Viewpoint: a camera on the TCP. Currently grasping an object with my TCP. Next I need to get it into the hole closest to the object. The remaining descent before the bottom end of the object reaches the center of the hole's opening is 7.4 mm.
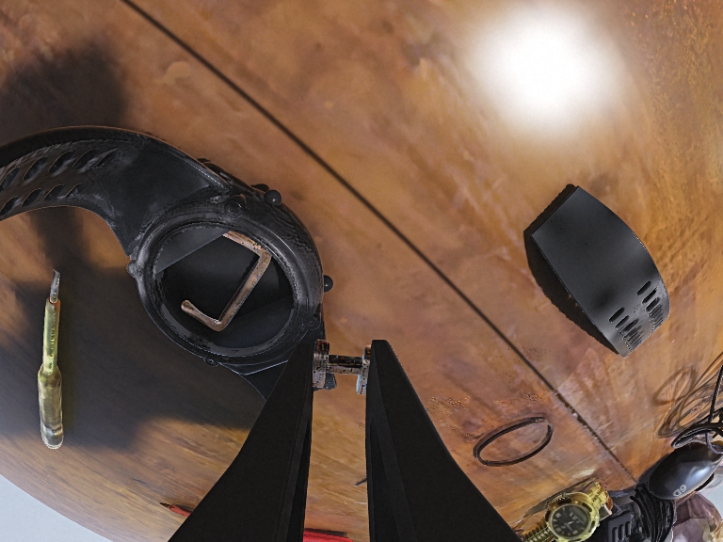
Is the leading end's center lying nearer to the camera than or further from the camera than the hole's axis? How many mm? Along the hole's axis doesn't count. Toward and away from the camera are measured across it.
3.8 mm further
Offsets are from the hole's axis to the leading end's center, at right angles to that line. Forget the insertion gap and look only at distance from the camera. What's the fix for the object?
Move it toward the camera.
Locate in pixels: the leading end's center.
(343, 362)
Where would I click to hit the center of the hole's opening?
(218, 297)
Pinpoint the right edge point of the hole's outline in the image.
(292, 316)
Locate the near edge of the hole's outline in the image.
(226, 229)
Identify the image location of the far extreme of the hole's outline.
(214, 350)
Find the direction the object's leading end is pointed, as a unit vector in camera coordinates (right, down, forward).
[-0.03, -0.52, 0.85]
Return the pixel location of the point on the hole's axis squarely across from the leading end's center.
(208, 317)
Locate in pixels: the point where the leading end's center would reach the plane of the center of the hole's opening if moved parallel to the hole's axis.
(343, 341)
